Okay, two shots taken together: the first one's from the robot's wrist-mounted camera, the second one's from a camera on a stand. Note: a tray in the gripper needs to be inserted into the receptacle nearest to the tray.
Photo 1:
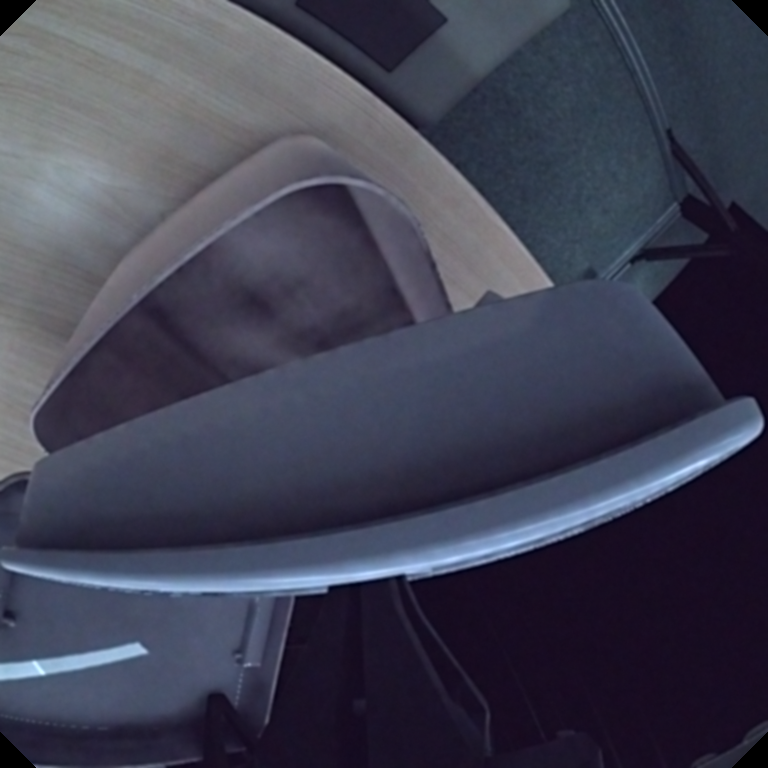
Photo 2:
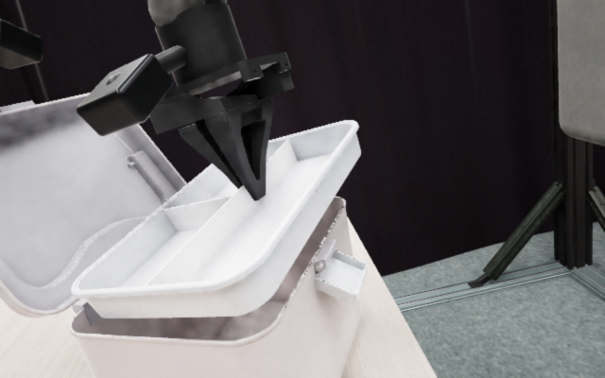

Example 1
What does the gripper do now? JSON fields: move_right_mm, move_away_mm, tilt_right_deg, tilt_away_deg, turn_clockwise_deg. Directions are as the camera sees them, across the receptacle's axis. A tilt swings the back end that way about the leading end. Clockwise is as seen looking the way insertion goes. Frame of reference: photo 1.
{"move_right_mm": -21.2, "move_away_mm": 7.9, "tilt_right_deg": 5, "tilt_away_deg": -10, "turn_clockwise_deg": -6}
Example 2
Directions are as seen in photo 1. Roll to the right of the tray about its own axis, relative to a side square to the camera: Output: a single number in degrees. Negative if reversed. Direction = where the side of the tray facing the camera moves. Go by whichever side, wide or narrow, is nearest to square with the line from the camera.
-14
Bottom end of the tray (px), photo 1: (379, 513)
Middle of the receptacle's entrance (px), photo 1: (319, 480)
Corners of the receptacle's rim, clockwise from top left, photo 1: (17, 435), (377, 142), (505, 483), (310, 563)
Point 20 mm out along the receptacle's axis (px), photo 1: (327, 522)
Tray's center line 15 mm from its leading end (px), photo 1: (386, 550)
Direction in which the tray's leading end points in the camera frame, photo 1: [-0.17, -0.83, 0.53]
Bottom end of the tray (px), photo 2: (245, 222)
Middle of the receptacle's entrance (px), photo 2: (229, 251)
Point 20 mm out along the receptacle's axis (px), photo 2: (222, 229)
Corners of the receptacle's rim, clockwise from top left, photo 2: (54, 332), (212, 205), (349, 195), (262, 343)
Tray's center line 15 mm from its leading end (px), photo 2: (237, 206)
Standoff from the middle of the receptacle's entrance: 24.6 mm
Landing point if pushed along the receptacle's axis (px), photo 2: (253, 250)
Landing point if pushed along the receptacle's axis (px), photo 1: (364, 461)
